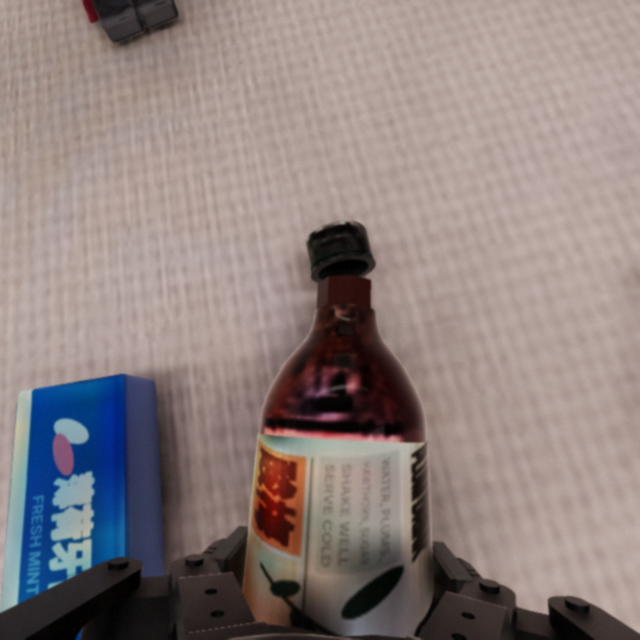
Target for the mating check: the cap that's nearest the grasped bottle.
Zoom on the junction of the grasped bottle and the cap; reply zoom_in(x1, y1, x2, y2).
zoom_in(120, 120, 470, 470)
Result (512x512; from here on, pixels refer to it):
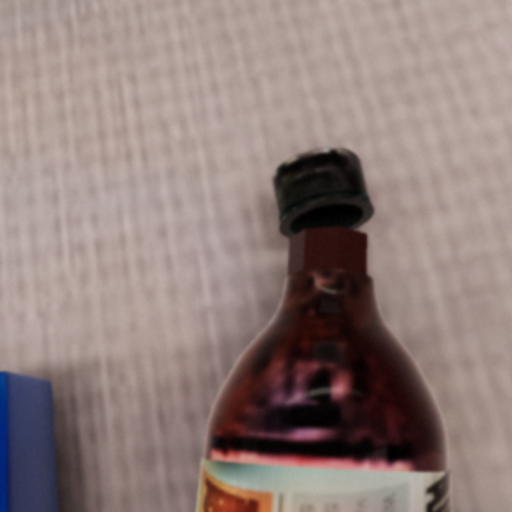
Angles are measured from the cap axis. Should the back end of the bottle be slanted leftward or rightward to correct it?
It should be slanted rightward.
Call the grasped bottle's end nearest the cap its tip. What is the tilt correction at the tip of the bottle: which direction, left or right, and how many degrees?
Left, 13°
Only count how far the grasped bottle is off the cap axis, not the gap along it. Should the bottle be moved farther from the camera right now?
Yes
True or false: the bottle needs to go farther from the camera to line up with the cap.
True
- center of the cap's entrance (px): (326, 220)
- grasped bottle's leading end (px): (331, 241)
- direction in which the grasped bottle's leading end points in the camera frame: [0.05, -0.96, 0.27]
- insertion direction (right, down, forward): [-0.18, -0.95, 0.27]
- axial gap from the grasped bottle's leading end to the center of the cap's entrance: 10.1 mm
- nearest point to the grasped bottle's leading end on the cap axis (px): (333, 251)
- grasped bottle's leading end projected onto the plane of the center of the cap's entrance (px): (324, 209)
